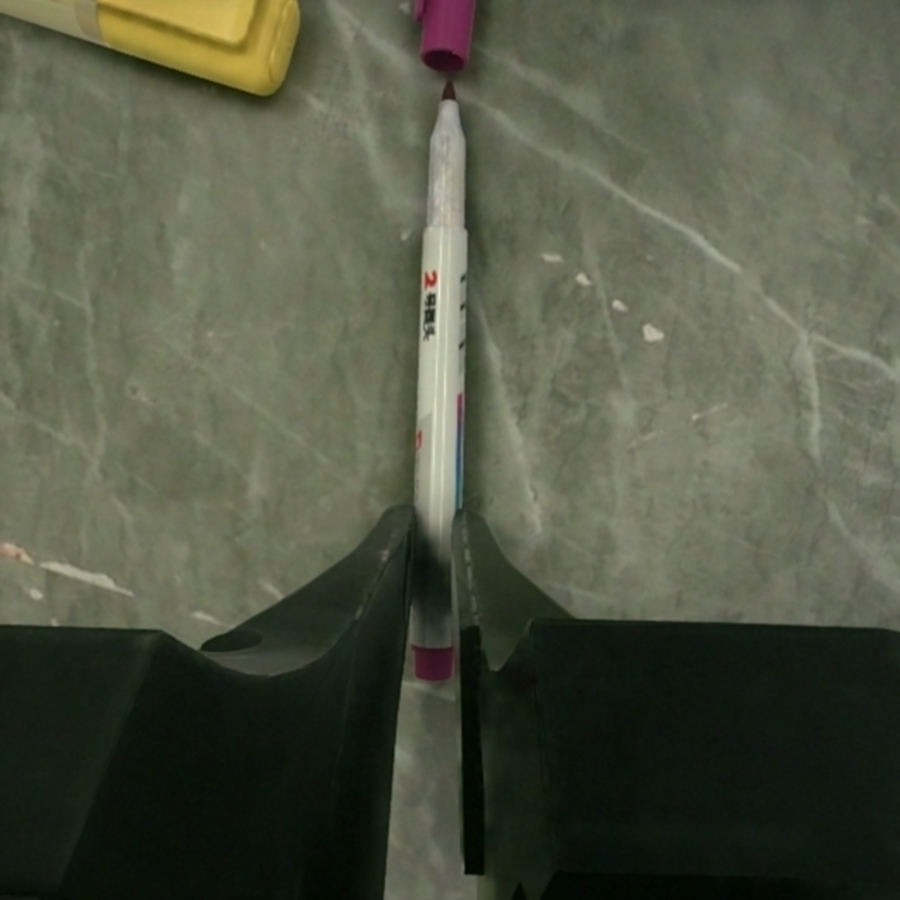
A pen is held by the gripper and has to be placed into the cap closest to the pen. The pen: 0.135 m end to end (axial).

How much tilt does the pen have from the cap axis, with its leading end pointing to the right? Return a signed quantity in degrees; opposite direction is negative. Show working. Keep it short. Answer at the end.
Leading end at (449, 81)
50 mm back along its center line: (443, 297)
If it were straight, that would be at (425, 300)
The difference has a component of 16.9 px to the right
At about 4.32 px/mm, that's 16.9 / 4.32 = 3.9 mm
Its back end leans asin(3.9 / 50) = 4° that way, so its leading end points to the left
Final answer: -4

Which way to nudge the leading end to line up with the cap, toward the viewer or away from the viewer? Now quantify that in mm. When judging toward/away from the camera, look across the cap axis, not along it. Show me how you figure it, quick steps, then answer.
Leading end at (449, 81), cap at (443, 61)
Gap along the axis ≈ 3.4 mm
Pushed straight in, it lands at (451, 65)
Its miss has a component of 3.5 px away from the viewer
Scale that way ≈ 2.2 px/mm
Offset = 3.5 / 2.2 = 1.6 mm
Final answer: toward, 1.6 mm

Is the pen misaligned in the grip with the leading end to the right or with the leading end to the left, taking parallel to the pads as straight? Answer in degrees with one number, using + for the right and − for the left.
0

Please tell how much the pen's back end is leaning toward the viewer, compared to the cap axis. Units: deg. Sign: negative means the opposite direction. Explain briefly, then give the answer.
If it were straight, the pen would be seen about 65° from end-on
It's seen about 59° from end-on
Its back end leans 65 - 59 = 6° toward the viewer, so its leading end points away from the viewer
Final answer: 6

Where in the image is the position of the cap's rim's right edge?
(464, 64)

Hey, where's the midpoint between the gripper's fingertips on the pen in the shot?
(436, 500)

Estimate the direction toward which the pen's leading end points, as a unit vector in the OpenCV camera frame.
[0.03, -1.00, 0.03]
